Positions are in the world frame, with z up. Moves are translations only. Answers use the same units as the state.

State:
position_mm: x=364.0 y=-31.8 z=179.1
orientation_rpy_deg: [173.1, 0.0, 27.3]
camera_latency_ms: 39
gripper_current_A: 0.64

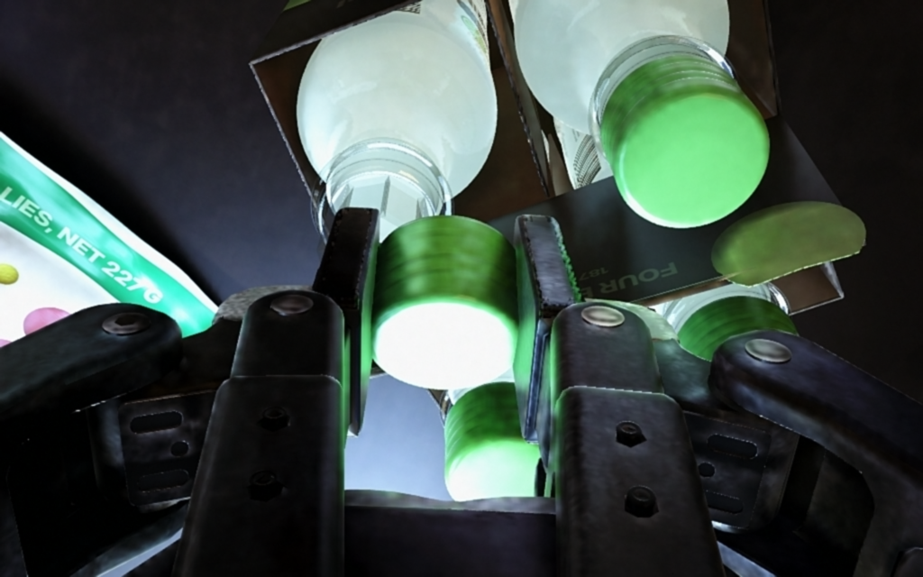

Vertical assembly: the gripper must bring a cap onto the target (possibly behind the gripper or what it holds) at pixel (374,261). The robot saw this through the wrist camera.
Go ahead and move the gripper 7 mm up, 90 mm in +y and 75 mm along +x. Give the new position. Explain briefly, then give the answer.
Now at x=364.0 y=-31.8 z=179.1
Move by x=75.0 y=90.0 z=7.0
x: 364.0 + 75.0 = 439.0
y: -31.8 + 90.0 = 58.2
z: 179.1 + 7.0 = 186.1
=> x=439.0 y=58.2 z=186.1
